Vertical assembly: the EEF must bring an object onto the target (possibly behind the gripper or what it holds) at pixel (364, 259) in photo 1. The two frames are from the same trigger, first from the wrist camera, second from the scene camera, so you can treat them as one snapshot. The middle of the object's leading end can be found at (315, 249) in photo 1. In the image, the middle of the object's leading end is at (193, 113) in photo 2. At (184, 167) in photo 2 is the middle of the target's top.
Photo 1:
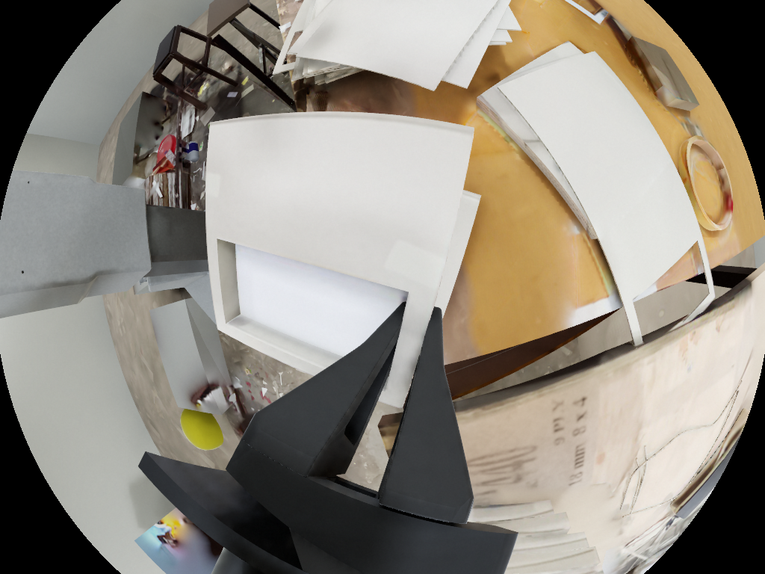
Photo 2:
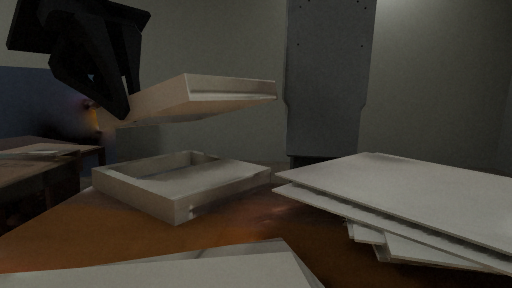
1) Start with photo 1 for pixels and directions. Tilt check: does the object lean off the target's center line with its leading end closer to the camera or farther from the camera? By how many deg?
closer, 4°
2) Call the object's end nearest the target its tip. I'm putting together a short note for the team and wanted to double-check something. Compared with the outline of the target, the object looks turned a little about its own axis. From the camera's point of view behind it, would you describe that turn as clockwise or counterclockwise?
Counterclockwise
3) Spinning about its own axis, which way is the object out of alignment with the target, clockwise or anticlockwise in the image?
It's out anticlockwise.
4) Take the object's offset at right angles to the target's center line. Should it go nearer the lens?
Yes
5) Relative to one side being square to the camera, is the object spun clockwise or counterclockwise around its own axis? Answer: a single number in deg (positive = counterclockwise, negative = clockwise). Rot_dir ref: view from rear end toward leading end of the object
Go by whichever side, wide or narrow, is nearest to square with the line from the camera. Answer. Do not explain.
-33
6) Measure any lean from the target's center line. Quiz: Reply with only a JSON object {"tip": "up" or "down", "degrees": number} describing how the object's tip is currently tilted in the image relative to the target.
{"tip": "up", "degrees": 15}
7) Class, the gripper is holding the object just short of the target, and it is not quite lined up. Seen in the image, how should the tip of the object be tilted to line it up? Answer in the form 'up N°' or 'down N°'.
down 15°
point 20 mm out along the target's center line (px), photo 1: (353, 260)
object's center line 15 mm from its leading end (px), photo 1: (297, 257)
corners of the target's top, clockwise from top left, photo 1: (313, 156), (481, 195), (421, 375), (273, 314)
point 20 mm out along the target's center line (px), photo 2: (184, 147)
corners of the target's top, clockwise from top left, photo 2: (90, 168), (190, 149), (271, 167), (174, 201)
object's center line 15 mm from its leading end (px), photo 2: (190, 98)
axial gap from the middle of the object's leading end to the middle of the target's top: 51.5 mm
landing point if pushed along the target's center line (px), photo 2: (193, 166)
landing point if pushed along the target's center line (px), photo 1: (353, 251)
